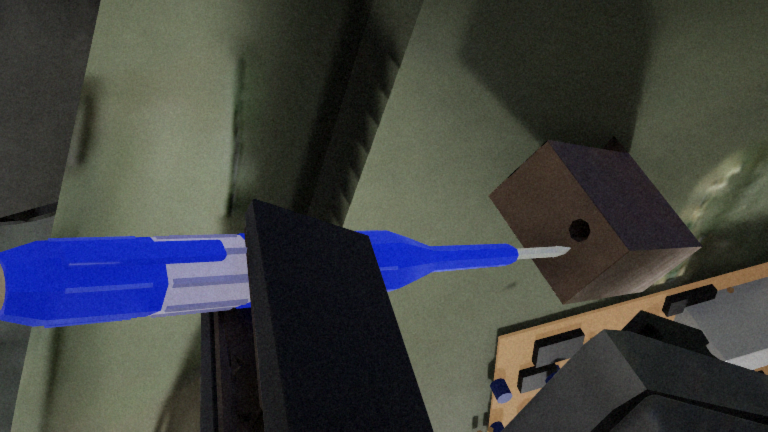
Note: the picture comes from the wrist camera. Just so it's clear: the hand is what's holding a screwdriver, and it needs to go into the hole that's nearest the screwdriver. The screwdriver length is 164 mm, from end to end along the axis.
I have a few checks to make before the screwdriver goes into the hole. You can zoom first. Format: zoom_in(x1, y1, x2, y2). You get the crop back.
zoom_in(480, 190, 600, 310)
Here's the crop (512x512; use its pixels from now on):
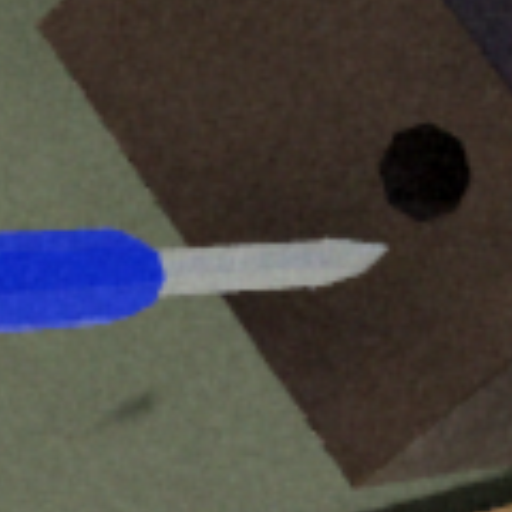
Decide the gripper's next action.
Tilt the screwdriver's tail end 7° towards the camera, pivoting on its leading end. Move the screwdriver 6 mm up in the image and 3 mm towards the camera. Then guide it straight in.
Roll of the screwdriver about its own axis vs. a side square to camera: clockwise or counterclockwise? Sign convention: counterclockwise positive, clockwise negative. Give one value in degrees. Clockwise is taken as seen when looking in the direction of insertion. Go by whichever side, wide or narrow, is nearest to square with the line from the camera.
+34
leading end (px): [376, 259]
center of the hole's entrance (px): [424, 172]
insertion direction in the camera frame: [0.63, 0.01, 0.78]
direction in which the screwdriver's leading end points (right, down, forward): [0.71, -0.01, 0.70]
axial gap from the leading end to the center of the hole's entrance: 1 mm
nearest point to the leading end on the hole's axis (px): [414, 172]
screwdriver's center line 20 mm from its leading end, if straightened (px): [233, 267]
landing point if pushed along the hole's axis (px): [386, 259]
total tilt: 7°
